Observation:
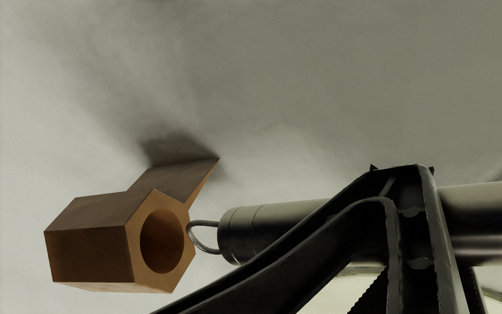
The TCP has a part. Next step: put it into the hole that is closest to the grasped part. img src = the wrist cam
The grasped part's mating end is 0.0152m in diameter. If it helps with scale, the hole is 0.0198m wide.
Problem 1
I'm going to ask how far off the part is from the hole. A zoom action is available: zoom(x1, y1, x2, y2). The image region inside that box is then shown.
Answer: zoom(100, 54, 360, 314)
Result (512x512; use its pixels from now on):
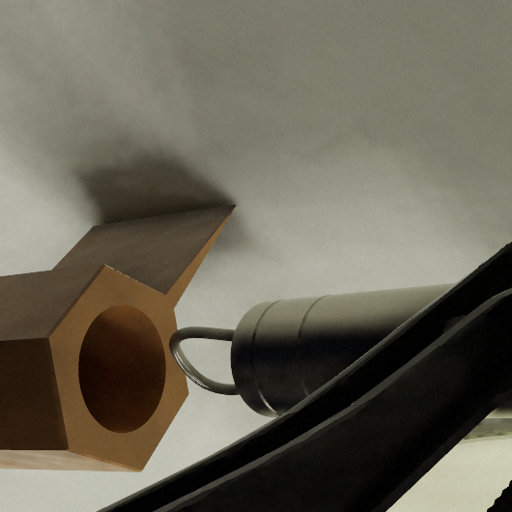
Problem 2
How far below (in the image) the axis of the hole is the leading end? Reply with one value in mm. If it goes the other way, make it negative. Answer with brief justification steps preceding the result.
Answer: Leading end at [179, 363], hole at [124, 368]
Gap along the axis ≈ 16.1 mm
Pushed straight in, it lands at [96, 367]
Its miss has a component of 2.3 px toward the top of the picture
Scale that way ≈ 6.59 px/mm
Offset = 2.3 / 6.59 = 0.3 mm
Final answer: -0.3
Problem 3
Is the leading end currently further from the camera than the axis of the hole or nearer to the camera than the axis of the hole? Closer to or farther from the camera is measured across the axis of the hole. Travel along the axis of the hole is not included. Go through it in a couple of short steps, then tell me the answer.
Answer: Leading end at [179, 363], hole at [124, 368]
Gap along the axis ≈ 16.1 mm
Pushed straight in, it lands at [96, 367]
Its miss has a component of 27.4 px nearer to the camera
Scale that way ≈ 4.57 px/mm
Offset = 27.4 / 4.57 = 6.0 mm
Final answer: Nearer
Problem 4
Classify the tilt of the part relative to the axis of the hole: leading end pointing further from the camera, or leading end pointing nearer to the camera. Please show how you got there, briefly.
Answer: Leading end at [179, 363]
30 mm back along its center line: [346, 354]
If it were straight, that would be at [362, 353]
The difference has a component of 14.2 px nearer to the camera
At about 4.0 px/mm, that's 14.2 / 4.0 = 3.6 mm
Its tail end leans asin(3.6 / 30) = 7° that way, so its leading end points further from the camera
Final answer: Further
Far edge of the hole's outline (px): [165, 366]
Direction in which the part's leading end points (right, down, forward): [-0.76, 0.14, 0.63]
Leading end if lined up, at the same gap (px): [205, 364]
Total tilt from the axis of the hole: 7°
